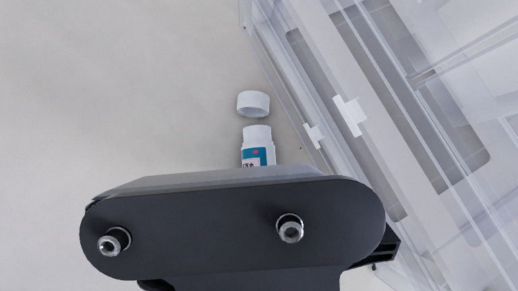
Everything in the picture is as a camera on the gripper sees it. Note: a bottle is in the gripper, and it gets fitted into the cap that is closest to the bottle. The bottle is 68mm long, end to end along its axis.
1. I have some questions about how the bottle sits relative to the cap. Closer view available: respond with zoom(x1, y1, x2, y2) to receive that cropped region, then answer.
zoom(220, 80, 320, 180)
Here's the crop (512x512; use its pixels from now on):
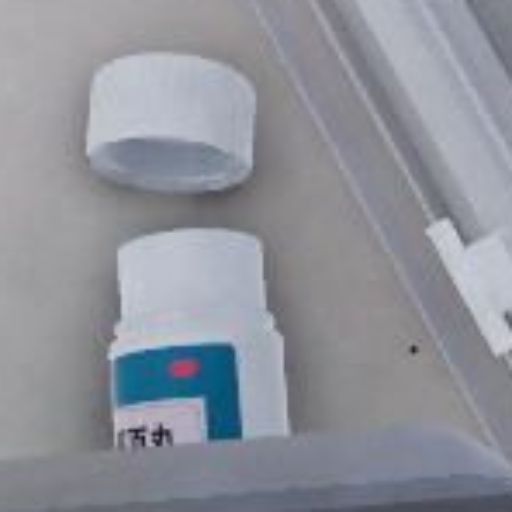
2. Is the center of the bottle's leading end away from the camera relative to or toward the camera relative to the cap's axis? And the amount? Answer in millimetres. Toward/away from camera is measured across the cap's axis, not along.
Hard to tell from this view: somewhere between 3.0 mm toward and 7.0 mm away. I'd look again from closer, or from another side.
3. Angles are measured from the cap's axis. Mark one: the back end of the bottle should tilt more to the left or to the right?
left
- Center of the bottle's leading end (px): (189, 249)
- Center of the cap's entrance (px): (168, 166)
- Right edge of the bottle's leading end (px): (260, 246)
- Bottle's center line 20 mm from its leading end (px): (195, 341)
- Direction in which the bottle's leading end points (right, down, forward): [-0.07, -0.98, 0.17]
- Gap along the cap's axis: 18.0 mm
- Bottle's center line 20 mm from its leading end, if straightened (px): (183, 341)
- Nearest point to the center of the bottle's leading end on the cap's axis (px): (162, 246)
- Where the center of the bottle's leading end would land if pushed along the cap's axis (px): (194, 170)
